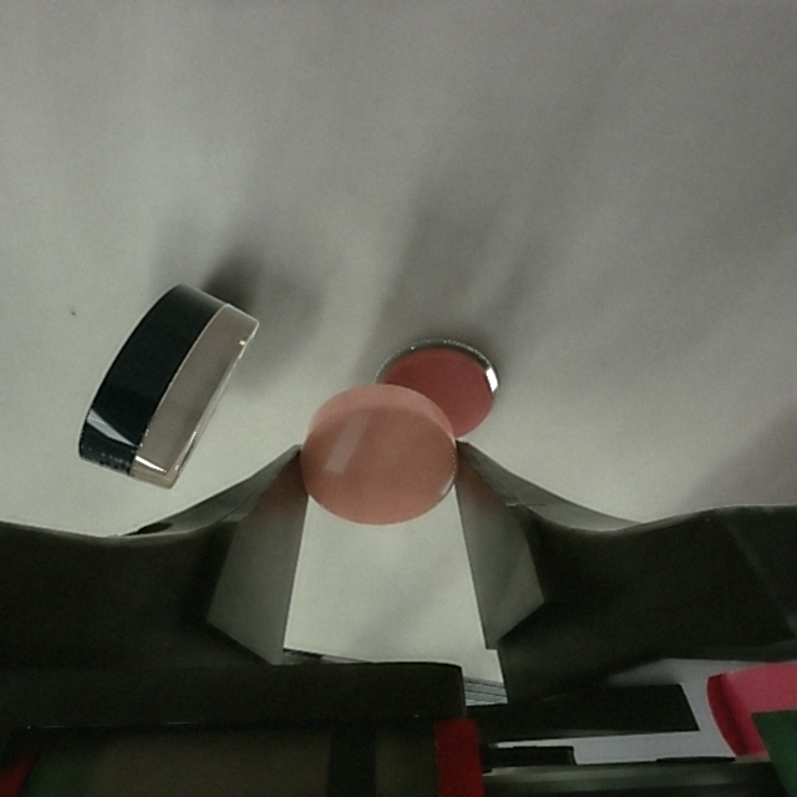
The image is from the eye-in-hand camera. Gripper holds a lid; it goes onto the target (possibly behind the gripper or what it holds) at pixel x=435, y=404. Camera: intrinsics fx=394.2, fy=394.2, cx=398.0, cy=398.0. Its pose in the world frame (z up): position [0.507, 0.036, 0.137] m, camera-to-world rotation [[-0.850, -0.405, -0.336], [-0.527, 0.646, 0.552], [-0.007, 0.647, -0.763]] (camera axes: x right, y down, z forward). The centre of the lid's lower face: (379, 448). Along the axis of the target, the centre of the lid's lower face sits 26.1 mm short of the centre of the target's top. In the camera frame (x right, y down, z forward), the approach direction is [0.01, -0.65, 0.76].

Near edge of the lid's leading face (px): (374, 383)
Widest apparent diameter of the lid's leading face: 149 px
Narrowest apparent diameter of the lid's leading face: 116 px
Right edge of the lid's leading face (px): (453, 444)
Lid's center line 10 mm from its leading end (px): (379, 466)
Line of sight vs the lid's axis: 39°
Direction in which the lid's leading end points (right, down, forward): [-0.03, -0.53, 0.85]
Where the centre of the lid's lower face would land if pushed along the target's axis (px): (382, 402)
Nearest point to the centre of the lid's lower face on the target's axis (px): (440, 449)
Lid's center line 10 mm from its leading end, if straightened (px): (378, 469)
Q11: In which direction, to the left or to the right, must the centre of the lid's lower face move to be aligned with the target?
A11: Right
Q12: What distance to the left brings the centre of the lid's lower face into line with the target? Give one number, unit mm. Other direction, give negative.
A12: -22.7
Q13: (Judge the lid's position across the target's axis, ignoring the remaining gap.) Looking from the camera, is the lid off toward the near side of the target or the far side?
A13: Near side
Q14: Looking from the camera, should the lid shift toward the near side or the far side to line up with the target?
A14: Far side
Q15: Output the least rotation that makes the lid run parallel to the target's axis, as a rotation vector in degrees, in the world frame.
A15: [-8, -2, 0]
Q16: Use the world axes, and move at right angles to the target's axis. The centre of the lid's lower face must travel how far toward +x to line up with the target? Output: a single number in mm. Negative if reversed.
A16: -19.7
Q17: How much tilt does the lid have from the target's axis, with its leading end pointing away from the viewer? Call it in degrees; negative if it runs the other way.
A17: 8
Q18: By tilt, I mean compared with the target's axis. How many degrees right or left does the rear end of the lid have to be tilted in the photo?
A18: 3° left.
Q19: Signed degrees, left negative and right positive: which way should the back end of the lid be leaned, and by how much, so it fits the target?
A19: -3°
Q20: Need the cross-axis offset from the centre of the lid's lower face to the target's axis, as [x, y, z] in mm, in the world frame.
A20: [-19.7, -11.3, 0.0]
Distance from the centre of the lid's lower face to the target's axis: 22.7 mm
